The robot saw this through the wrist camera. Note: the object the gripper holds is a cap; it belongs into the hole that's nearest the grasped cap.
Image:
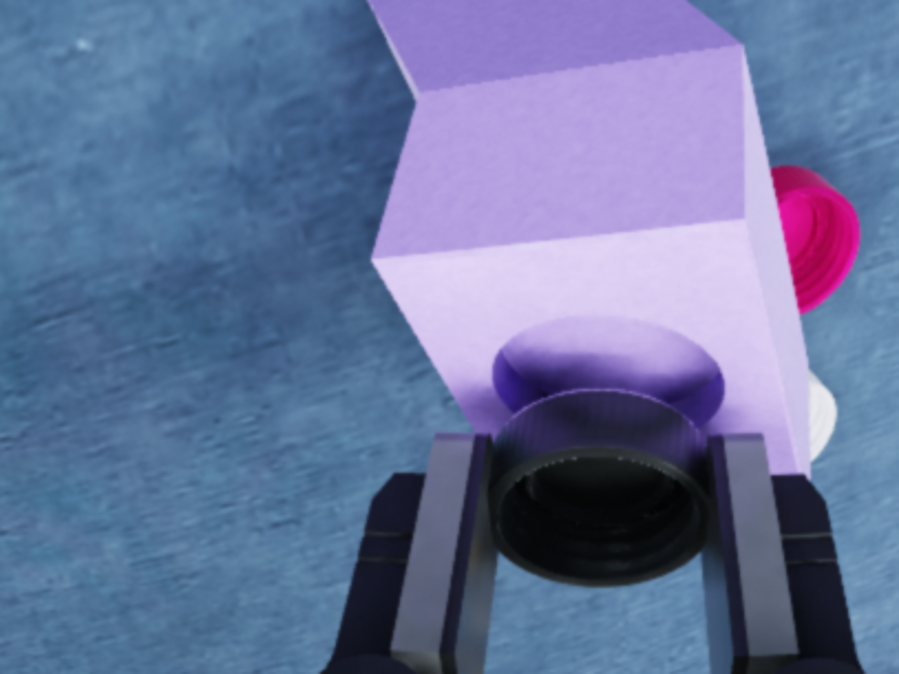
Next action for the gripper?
Swing the cap's back end 4° to the left and 11° further from the camera, pivoting on its leading end. Shift the cap 9.6 mm nearer to the camera. Then slide it straight in.
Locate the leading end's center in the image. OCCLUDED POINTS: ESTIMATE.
x=600, y=461
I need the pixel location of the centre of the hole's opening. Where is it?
x=607, y=386
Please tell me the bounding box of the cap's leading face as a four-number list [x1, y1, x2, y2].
[489, 384, 710, 527]
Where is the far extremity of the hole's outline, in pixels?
x=601, y=446
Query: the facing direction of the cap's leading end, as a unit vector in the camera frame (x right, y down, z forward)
[0.05, -0.57, 0.82]
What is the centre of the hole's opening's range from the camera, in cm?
14.6 cm
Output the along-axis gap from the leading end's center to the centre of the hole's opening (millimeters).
5.5
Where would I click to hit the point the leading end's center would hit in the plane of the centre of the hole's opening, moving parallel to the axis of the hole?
x=603, y=426
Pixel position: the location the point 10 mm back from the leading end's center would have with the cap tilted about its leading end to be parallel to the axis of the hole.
x=592, y=528
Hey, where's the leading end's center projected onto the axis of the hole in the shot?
x=604, y=422
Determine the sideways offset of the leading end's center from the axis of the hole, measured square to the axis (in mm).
9.6
